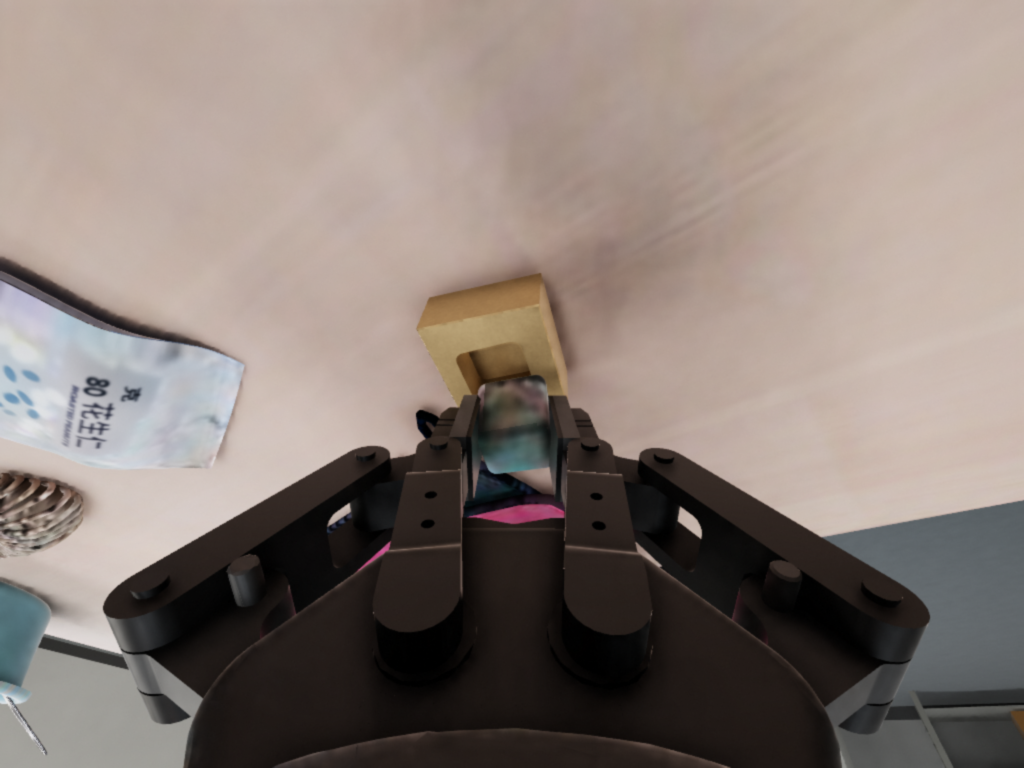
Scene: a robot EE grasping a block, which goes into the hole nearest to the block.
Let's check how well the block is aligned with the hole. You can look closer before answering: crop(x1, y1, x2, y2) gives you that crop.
crop(390, 270, 590, 470)
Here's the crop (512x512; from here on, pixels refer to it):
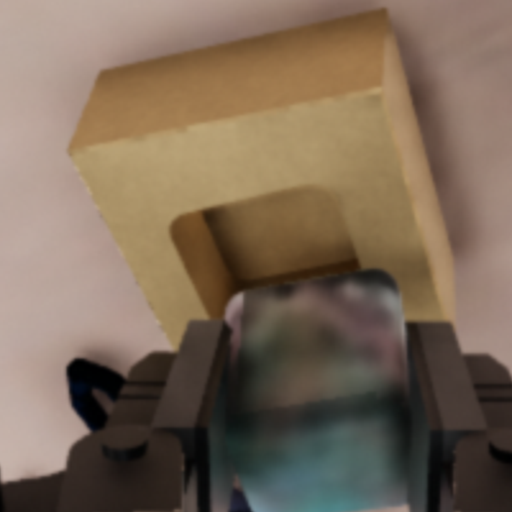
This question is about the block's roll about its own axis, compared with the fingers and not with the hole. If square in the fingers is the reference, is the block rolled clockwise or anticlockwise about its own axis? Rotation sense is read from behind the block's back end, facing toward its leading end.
anticlockwise
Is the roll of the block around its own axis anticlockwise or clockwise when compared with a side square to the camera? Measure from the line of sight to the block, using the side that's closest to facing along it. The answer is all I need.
anticlockwise
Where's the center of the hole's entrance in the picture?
(271, 267)
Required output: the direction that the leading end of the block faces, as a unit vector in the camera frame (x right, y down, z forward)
[0.01, -0.71, 0.71]
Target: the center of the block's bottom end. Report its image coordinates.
(322, 330)
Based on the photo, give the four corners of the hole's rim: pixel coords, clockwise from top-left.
(157, 211), (330, 180), (378, 319), (220, 342)
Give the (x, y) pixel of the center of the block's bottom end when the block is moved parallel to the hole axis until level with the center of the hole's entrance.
(328, 273)
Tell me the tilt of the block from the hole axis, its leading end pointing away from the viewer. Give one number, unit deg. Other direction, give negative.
-1.1
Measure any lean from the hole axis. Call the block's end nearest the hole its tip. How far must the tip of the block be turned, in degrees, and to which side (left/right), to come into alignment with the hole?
3.9 degrees, right
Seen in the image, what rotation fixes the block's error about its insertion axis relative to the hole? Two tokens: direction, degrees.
anticlockwise 5.3
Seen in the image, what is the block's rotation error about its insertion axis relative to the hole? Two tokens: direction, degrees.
clockwise 5.3
